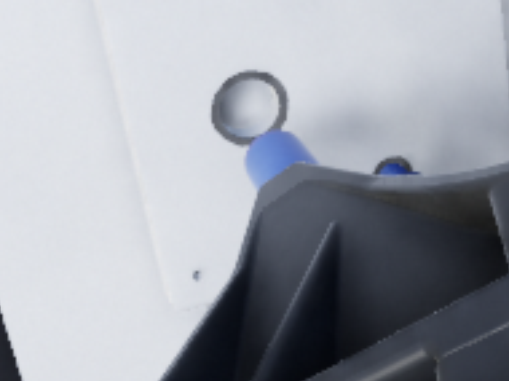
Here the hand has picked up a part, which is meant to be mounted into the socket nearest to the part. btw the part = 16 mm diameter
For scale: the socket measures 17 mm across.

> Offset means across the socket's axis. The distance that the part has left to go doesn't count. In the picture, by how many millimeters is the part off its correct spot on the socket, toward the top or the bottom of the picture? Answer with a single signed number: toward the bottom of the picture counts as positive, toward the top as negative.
+6.0 mm
